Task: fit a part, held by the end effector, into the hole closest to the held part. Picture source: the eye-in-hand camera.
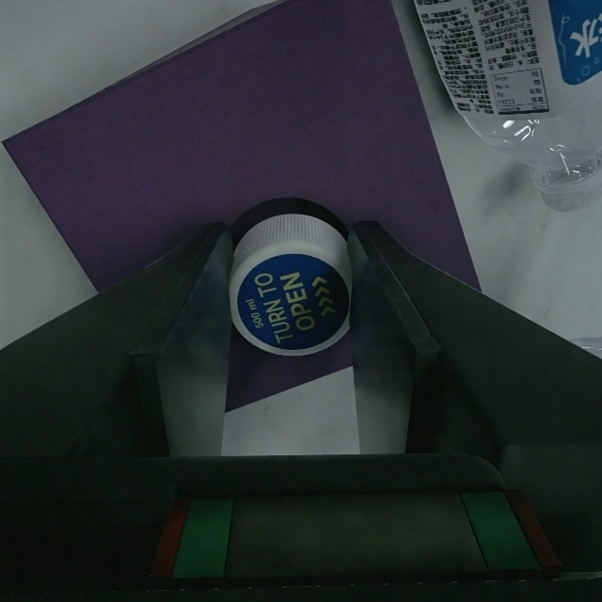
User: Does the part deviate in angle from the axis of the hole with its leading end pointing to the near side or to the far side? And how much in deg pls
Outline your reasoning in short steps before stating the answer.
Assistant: Leading end at [292, 271]
10 mm back along its center line: [293, 291]
If it were straight, that would be at [292, 286]
The difference has a component of 4.4 px to the far side
At about 4.0 px/mm, that's 4.4 / 4.0 = 1.1 mm
Its tail end leans asin(1.1 / 10) = 6° that way, so its leading end points to the near side
Answer: Near side, 6°

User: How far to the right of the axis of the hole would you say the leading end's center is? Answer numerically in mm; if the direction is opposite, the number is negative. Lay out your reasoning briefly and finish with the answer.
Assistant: Leading end at [292, 271], hole at [288, 264]
Gap along the axis ≈ 4.1 mm
Pushed straight in, it lands at [292, 265]
Its miss has a component of 4.6 px right
Scale that way ≈ 3.93 px/mm
Offset = 4.6 / 3.93 = 1.2 mm
Answer: 1.2

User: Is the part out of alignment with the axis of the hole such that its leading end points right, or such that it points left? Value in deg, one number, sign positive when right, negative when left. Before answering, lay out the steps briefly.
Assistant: Leading end at [292, 271]
10 mm back along its center line: [293, 291]
If it were straight, that would be at [292, 286]
The difference has a component of 0.5 px right
At about 4.34 px/mm, that's 0.5 / 4.34 = 0.1 mm
Its tail end leans asin(0.1 / 10) = 1° that way, so its leading end points left
Answer: -1

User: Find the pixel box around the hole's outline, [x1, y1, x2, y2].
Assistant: [220, 197, 355, 324]

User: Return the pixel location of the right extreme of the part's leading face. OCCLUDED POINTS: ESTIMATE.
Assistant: [353, 272]

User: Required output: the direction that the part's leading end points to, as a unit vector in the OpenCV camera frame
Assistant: [-0.02, -0.51, 0.86]

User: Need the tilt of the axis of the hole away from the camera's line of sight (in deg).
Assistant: 20°

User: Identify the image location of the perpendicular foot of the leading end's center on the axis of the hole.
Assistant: [288, 270]

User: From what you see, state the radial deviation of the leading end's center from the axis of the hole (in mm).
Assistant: 1.2 mm
